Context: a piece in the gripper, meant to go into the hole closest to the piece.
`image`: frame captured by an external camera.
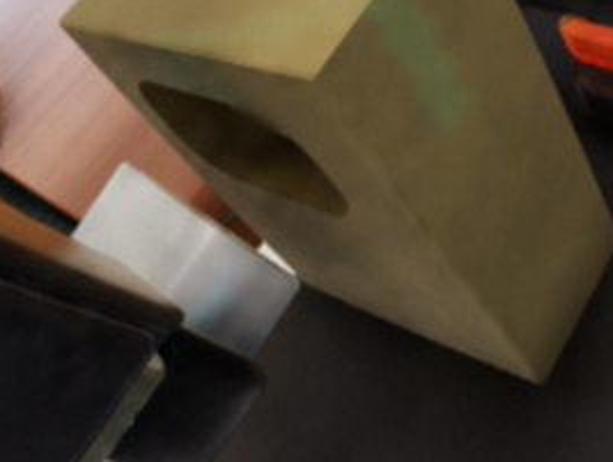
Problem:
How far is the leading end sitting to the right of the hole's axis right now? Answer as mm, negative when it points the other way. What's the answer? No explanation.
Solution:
3.2

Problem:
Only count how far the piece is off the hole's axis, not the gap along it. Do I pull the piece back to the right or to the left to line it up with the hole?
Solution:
left
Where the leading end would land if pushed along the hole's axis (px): (248, 165)

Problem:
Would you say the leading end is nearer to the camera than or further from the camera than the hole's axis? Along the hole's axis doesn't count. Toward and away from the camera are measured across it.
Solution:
Further

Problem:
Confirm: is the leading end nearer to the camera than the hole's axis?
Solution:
No

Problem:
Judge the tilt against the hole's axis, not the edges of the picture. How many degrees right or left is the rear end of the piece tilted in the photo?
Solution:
2.7° right.

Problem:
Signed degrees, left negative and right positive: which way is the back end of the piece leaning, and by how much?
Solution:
+2.7°
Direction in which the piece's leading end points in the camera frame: [0.55, -0.80, 0.23]

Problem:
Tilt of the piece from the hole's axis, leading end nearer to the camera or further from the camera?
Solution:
Nearer

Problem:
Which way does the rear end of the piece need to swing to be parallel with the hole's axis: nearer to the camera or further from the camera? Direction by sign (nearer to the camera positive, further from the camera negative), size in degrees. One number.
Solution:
10.8
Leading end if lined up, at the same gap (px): (196, 202)
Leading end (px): (209, 218)
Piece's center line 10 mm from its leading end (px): (175, 268)
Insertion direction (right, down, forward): [0.56, -0.72, 0.40]
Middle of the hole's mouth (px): (237, 148)
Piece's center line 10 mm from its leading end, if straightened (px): (172, 266)
